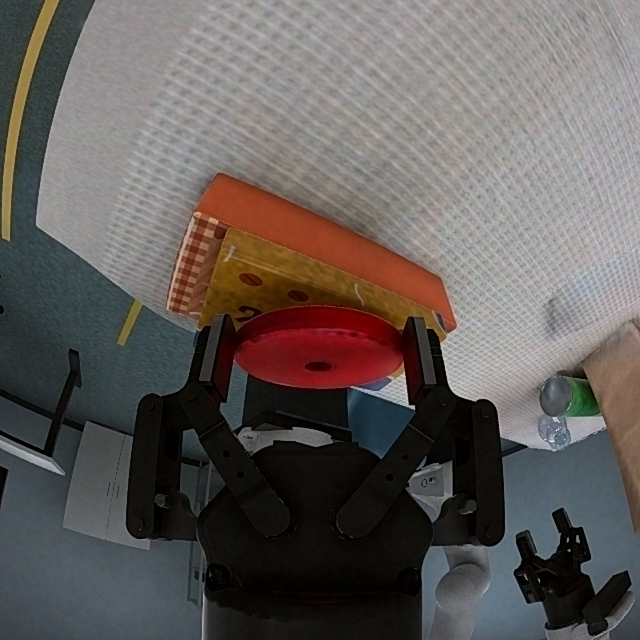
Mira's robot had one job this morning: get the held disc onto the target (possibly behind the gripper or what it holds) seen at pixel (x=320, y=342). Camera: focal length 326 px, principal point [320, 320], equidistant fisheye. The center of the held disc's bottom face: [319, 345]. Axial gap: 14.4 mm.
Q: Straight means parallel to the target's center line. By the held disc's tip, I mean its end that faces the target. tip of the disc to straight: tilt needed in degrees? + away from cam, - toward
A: +11°
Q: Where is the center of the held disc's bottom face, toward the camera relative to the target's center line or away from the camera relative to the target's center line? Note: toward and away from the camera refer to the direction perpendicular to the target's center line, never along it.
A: toward
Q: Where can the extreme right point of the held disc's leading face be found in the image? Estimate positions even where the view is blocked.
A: [399, 345]
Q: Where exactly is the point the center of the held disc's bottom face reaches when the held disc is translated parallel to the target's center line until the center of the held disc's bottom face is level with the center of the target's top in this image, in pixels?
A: [318, 325]
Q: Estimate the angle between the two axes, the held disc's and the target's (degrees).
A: 12°
